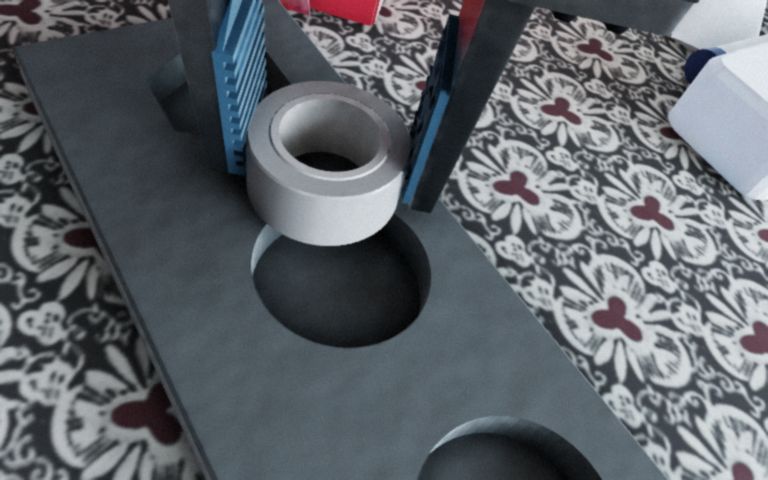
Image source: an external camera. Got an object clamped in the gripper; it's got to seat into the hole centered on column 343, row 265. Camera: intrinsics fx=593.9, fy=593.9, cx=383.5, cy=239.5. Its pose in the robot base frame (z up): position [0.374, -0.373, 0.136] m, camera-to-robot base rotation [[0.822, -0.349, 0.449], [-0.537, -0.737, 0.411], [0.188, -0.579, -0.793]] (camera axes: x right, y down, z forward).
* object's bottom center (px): (323, 185)
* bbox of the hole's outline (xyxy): [251, 195, 430, 347]
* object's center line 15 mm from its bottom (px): (329, 144)
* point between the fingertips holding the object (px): (329, 152)
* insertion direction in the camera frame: [-0.19, 0.58, 0.79]
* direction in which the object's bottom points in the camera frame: [-0.17, 0.58, 0.79]
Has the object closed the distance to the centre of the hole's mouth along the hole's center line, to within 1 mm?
yes
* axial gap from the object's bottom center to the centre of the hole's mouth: 0.5 mm
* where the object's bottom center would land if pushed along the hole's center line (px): (323, 186)
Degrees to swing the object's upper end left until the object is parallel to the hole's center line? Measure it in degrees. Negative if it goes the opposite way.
-1
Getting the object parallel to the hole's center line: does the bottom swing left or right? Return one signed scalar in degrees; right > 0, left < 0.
-1
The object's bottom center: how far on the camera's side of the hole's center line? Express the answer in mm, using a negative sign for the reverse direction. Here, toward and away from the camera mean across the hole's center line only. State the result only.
-23.2
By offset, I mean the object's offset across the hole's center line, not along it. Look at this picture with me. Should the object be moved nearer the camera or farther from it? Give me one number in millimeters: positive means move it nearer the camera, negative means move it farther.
+23.2 mm
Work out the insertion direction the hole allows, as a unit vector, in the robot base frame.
[0.00, 0.00, -1.00]
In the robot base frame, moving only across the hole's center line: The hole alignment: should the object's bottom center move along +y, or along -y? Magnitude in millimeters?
-y, 23.5 mm
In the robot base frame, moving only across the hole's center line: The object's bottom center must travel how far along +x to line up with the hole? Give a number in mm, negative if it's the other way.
-7.9
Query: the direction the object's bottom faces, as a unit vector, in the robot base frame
[0.01, -0.01, -1.00]
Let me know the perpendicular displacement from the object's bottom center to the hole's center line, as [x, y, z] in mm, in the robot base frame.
[-7.9, -23.5, 0.0]
